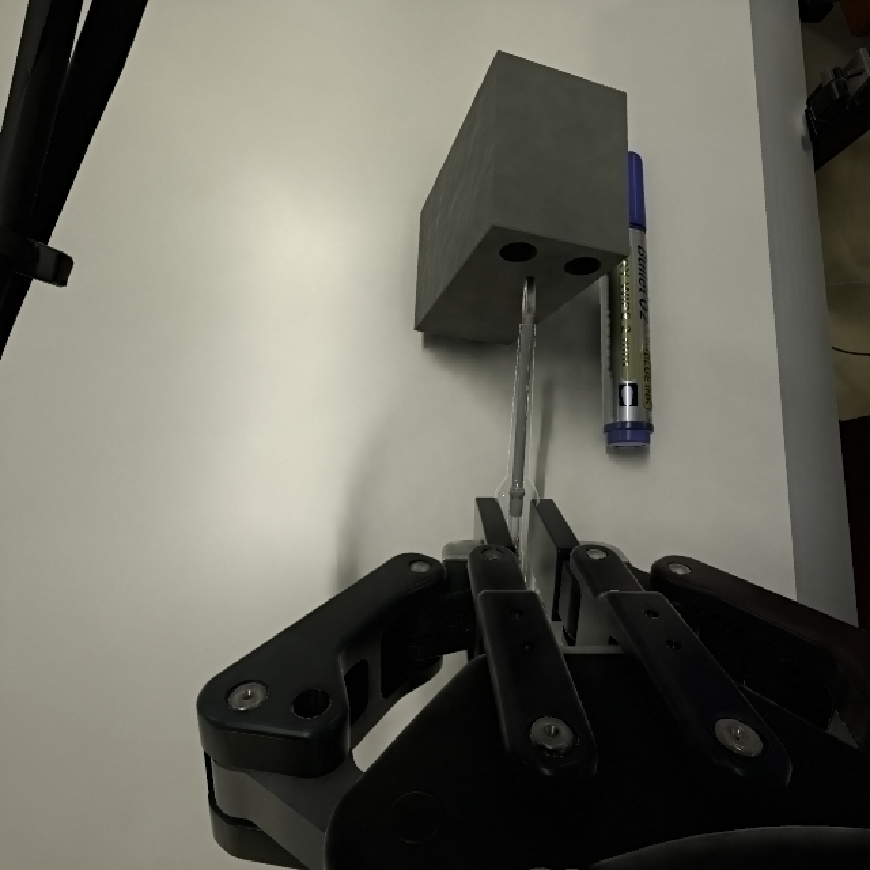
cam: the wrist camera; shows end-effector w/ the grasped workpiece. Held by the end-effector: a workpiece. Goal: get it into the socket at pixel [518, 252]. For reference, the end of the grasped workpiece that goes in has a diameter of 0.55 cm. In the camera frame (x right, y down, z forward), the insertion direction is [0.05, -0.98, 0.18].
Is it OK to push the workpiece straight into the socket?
Not yet. Tilt the workpiece's rear end 3° right and 20° towards the camera, pivoting on its leading end. Shift the workpiece 3.7 mm left and 6.7 mm towards the camera. Then push it straight in.
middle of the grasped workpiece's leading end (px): (530, 276)
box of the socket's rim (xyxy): [499, 242, 537, 262]
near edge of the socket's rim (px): (518, 242)
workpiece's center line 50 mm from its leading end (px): (520, 442)
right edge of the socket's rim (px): (537, 251)
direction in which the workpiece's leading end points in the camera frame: [0.03, -0.98, -0.17]
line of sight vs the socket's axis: 60°
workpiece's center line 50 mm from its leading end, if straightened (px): (528, 443)
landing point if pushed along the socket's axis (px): (530, 263)
